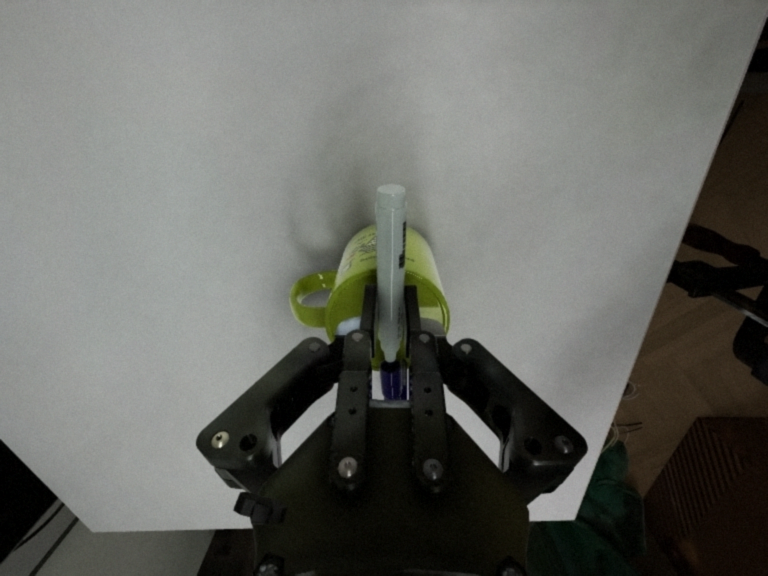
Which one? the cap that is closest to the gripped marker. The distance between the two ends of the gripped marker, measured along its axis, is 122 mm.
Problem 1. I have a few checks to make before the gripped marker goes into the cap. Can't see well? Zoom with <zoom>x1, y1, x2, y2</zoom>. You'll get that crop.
<zoom>340, 310, 440, 410</zoom>
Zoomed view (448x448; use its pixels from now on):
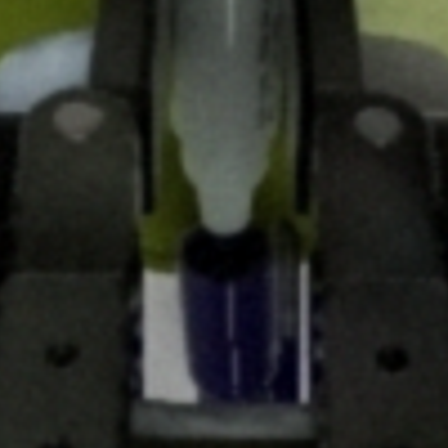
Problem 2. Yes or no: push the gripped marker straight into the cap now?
No. Tilt the gripped marker's tail end 2.5° to the left and 10.4° away from the viewer, pivoting on its leading end. Then guide it straight in.
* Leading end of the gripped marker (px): (224, 247)
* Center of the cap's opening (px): (224, 249)
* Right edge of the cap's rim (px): (267, 246)
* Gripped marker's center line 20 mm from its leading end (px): (225, 158)
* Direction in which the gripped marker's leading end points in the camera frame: [0.01, 0.79, 0.61]
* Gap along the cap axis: 1.7 mm
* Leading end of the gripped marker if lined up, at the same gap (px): (223, 240)
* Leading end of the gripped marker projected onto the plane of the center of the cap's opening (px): (225, 256)
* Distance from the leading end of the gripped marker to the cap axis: 1.6 mm
